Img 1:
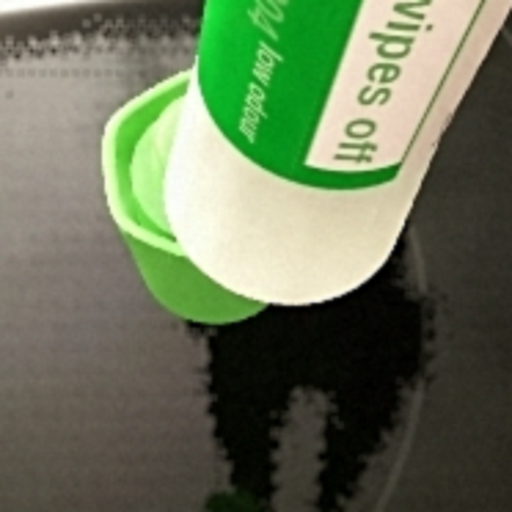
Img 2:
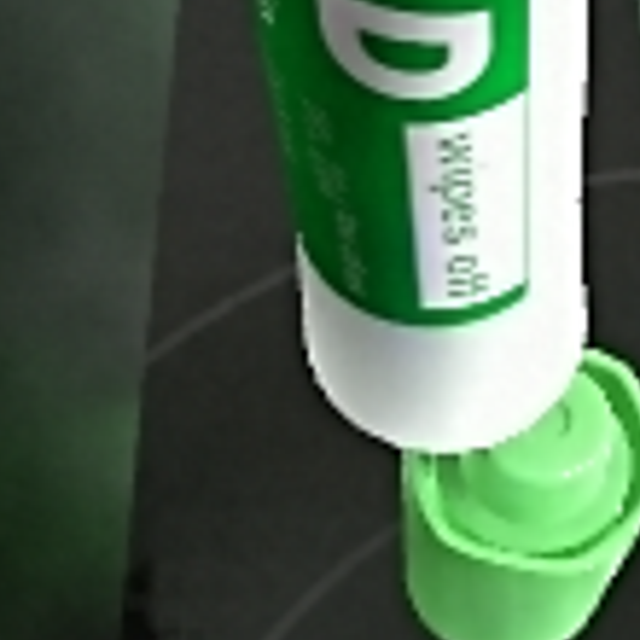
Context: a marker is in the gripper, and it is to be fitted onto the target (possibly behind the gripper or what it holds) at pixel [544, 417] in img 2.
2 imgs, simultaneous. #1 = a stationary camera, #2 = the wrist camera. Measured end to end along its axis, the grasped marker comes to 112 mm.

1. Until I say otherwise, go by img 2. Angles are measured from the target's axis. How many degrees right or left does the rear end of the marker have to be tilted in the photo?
5° right.
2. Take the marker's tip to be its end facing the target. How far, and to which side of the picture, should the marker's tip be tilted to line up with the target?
5° to the left
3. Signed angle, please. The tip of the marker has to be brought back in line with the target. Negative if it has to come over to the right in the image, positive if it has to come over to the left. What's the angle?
5°
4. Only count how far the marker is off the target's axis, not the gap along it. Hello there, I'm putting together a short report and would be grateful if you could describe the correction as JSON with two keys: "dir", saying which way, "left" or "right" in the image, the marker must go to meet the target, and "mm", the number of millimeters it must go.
{"dir": "right", "mm": 8}
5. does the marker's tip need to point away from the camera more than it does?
no
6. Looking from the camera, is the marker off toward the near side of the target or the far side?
Far side
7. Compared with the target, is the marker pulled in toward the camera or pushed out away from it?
Pushed out
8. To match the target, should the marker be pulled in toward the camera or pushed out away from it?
Pulled in
